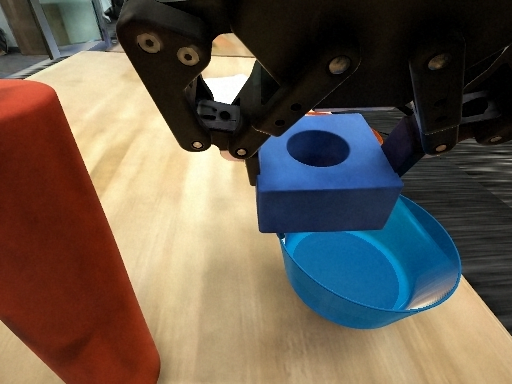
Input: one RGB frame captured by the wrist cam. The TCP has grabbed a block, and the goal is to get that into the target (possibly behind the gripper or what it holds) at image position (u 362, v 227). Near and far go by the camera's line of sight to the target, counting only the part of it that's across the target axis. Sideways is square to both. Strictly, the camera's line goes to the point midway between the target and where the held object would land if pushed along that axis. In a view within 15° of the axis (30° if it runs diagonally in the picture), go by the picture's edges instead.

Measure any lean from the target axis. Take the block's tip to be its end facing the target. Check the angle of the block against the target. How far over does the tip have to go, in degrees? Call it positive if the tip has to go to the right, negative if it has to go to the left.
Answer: -2°
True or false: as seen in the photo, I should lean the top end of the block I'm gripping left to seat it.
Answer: False
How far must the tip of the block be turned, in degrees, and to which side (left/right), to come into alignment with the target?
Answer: 2 degrees, left
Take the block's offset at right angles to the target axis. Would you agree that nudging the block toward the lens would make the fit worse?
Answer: No
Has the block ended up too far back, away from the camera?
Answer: Yes
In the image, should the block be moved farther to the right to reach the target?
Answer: Yes
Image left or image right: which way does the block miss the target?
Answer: Image left
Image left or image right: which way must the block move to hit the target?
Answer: Image right
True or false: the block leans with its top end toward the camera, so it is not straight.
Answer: True
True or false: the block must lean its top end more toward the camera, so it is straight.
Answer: False
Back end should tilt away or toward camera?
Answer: away
